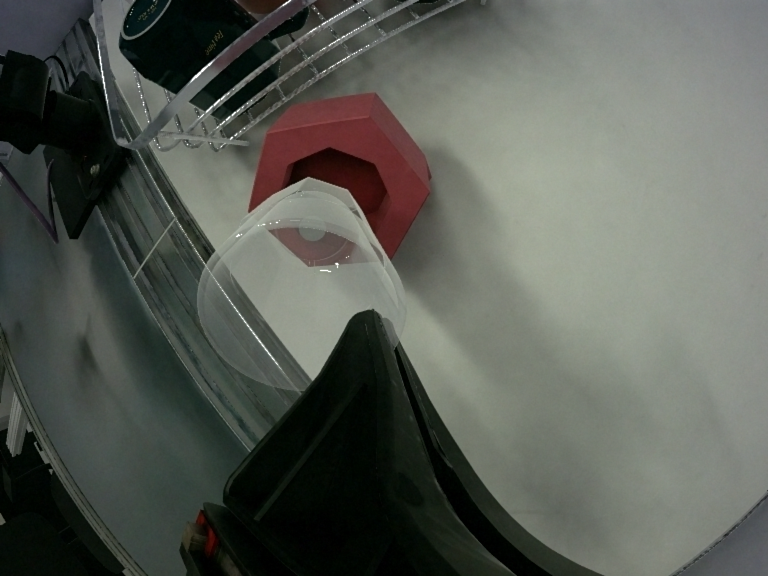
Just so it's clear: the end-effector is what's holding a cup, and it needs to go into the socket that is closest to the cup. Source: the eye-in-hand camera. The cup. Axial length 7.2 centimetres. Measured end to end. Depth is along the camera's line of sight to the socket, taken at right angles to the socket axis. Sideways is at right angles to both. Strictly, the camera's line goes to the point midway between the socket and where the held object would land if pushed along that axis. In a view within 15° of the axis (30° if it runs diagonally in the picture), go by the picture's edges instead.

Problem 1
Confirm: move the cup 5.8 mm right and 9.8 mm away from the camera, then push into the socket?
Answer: Not yet. That move goes the wrong way. Swing the cup's rear end 4.2° left and 13.5° away from the camera, pivoting on its leading end. Shift the cup 5.8 mm right and 9.8 mm towards the camera. Then push it straight in.
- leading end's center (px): [312, 226]
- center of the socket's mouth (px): [333, 201]
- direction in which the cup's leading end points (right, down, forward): [-0.11, -0.54, 0.83]
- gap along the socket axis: 10.6 mm
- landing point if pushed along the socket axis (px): [316, 214]
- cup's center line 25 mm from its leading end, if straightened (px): [301, 260]
